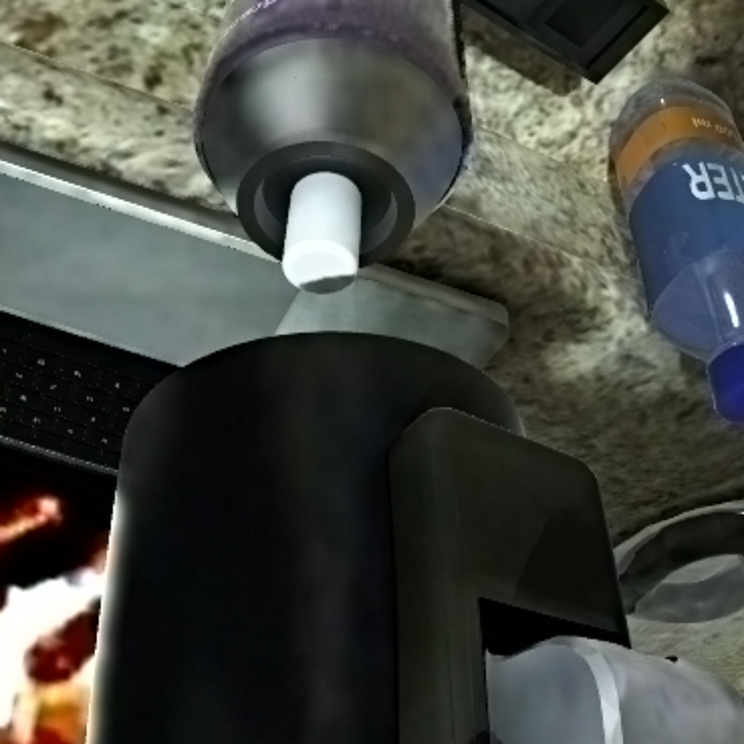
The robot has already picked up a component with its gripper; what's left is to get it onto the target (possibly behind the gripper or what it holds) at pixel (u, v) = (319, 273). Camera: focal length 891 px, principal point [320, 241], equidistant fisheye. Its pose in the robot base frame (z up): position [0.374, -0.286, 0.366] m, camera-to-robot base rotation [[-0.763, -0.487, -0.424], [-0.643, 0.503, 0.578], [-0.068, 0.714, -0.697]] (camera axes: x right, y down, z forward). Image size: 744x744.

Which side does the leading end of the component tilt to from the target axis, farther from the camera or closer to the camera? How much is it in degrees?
Farther, 5 degrees
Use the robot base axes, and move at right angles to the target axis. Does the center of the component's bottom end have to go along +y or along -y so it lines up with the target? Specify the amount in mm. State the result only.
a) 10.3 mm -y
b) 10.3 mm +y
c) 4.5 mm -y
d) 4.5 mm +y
d
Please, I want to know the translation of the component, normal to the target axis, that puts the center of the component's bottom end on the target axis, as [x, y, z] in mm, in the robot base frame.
[0.3, 4.5, 0.0]
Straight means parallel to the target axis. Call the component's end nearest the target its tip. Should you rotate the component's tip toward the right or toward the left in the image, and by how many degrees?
Toward the right, 5°
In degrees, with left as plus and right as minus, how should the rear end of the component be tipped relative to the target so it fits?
+5°
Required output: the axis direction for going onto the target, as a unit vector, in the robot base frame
[0.00, 0.00, -1.00]
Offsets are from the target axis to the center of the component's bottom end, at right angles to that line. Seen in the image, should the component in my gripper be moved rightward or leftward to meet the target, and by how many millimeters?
Leftward, 3.0 mm
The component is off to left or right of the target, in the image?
Right
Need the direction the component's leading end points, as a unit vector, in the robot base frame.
[0.02, 0.13, -0.99]
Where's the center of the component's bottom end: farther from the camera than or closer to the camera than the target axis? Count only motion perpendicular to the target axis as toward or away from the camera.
Closer
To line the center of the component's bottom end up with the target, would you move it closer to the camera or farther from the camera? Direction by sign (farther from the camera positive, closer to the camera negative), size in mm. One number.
3.4
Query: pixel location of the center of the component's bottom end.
[324, 468]
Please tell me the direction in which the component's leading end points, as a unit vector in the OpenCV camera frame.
[-0.03, -0.65, 0.76]
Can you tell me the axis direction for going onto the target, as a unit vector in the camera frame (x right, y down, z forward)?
[0.07, -0.71, 0.70]
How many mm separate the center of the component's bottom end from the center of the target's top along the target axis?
36.5 mm
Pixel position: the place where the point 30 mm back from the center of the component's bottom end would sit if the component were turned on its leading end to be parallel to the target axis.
[306, 695]
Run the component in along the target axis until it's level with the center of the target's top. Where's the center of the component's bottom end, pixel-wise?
[340, 259]
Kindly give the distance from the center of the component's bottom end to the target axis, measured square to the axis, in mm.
4.5 mm
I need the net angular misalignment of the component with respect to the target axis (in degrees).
7 degrees
